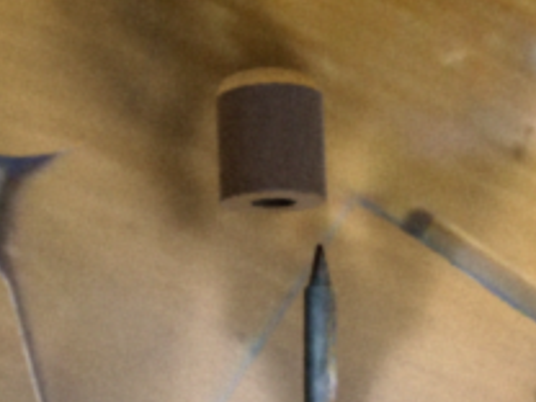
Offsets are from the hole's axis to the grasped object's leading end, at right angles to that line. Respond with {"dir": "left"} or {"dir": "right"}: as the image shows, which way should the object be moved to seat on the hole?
{"dir": "left"}
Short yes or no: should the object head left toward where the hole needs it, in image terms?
Yes
